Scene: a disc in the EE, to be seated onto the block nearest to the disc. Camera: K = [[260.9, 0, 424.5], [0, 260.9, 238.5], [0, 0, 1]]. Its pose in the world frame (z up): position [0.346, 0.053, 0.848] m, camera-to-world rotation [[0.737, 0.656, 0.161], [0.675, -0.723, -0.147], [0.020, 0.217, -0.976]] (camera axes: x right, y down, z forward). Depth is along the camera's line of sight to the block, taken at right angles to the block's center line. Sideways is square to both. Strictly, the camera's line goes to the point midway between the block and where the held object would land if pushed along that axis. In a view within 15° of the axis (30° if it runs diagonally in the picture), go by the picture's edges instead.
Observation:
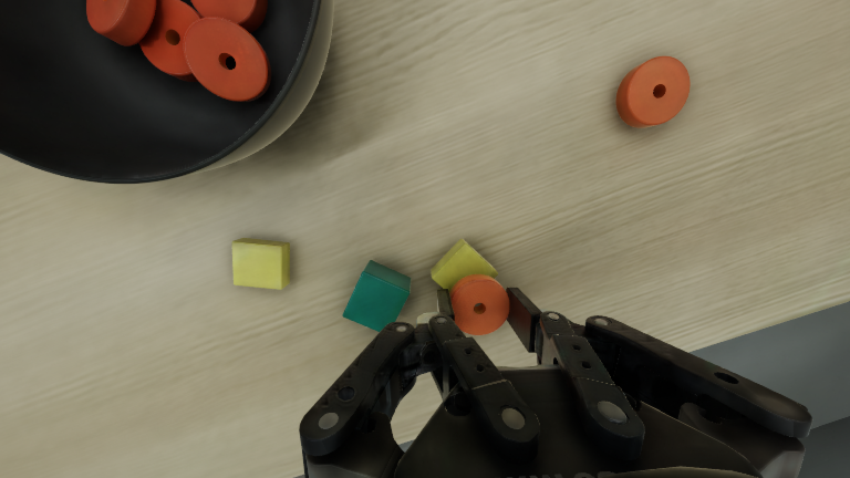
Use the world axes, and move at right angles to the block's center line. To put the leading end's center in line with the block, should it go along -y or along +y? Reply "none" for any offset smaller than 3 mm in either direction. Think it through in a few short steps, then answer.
Move right ≈ 0.4 mm, along [0.37, 0.93, 0.00]
Move farther from the camera ≈ -16.8 mm, along [0.93, -0.37, 0.00]
y: 0.4 × 0.93 + -16.8 × -0.37 = 6.6 mm
Final answer: +y

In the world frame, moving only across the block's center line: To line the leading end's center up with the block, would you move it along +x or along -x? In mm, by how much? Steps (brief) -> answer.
Move right ≈ 0.4 mm, along [0.37, 0.93, 0.00]
Move farther from the camera ≈ -16.8 mm, along [0.93, -0.37, 0.00]
x: 0.4 × 0.37 + -16.8 × 0.93 = -15.5 mm
Final answer: -x, 15.5 mm

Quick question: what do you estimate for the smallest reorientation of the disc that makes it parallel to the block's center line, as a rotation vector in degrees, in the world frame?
[1, 1, 0]

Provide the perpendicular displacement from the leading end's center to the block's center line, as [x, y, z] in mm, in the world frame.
[-15.5, 6.6, 0.0]

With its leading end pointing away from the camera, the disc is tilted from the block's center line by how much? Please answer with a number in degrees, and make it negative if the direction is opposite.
1

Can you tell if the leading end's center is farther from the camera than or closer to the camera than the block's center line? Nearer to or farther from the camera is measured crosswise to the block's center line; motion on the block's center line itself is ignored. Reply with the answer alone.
farther

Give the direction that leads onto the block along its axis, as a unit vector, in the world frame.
[0.00, 0.00, -1.00]

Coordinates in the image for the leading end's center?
(476, 301)

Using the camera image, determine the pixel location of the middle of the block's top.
(465, 276)

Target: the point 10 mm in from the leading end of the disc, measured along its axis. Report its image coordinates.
(480, 308)

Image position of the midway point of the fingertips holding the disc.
(476, 301)

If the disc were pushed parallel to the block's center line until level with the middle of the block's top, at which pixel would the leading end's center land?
(475, 298)

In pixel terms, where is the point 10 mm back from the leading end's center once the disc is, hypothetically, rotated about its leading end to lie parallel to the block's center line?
(479, 308)
